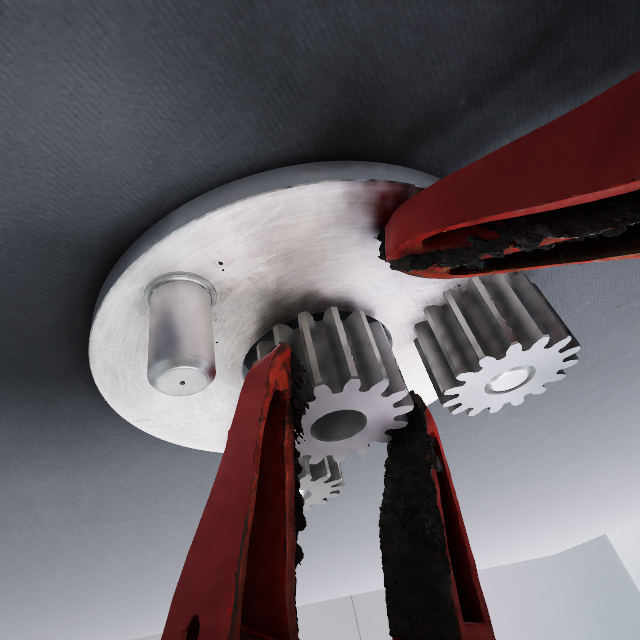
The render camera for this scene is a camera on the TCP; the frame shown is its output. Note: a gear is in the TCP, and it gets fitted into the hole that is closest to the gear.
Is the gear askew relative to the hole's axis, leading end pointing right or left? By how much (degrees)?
Right, 1 degree

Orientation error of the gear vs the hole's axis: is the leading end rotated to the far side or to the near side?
Far side

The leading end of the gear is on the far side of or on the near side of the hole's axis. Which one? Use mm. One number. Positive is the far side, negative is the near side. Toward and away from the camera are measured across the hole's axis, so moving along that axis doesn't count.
-10.0

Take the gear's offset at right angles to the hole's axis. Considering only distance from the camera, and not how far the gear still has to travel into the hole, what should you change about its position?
Move it farther from the camera
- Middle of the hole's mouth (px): (318, 362)
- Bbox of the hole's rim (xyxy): [242, 311, 390, 402]
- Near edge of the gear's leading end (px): (309, 308)
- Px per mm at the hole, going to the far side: 1.6
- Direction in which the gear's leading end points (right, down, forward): [-0.19, -0.70, 0.69]
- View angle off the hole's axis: 57 degrees
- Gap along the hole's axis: 4.4 mm
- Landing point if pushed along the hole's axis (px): (318, 344)
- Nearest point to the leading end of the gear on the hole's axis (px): (321, 373)
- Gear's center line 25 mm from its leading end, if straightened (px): (340, 428)
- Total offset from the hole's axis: 10.1 mm
